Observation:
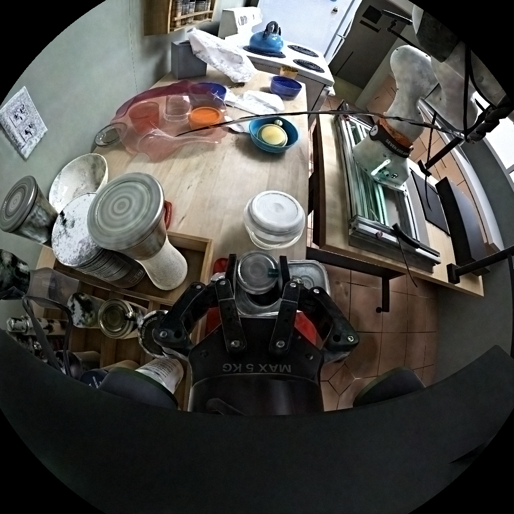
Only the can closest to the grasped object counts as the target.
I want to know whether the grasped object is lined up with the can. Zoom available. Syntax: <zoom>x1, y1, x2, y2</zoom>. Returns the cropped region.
<zoom>220, 220, 340, 340</zoom>
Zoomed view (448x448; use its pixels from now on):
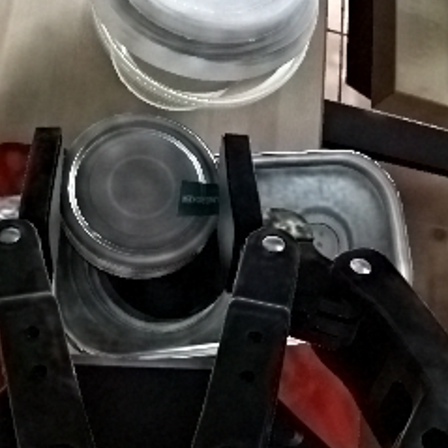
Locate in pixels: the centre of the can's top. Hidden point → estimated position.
[169, 250]
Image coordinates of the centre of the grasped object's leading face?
[137, 204]
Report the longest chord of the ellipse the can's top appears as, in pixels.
137
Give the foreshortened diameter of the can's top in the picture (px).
130
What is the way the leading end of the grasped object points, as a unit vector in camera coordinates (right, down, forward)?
[-0.09, 0.43, 0.90]
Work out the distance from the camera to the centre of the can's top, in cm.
21.3 cm
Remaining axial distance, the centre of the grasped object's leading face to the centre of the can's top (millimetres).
5.6 mm
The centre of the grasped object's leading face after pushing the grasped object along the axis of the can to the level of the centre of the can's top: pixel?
[133, 208]
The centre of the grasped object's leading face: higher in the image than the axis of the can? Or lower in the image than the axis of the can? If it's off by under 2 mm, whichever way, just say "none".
Higher
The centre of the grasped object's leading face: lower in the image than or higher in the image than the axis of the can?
Higher
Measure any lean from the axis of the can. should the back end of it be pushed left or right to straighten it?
right
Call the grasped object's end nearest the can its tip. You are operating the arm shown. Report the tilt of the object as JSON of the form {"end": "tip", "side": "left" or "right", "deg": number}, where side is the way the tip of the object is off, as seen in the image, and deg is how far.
{"end": "tip", "side": "right", "deg": 7.1}
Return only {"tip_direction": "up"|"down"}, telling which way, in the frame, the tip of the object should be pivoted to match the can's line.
{"tip_direction": "up"}
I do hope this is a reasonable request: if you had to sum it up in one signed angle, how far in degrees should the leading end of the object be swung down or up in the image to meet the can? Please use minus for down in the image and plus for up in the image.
+7.5°
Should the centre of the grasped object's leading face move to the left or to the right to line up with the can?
Right
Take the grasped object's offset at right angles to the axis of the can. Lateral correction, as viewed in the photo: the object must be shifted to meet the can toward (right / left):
Right
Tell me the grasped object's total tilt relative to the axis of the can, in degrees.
10.3
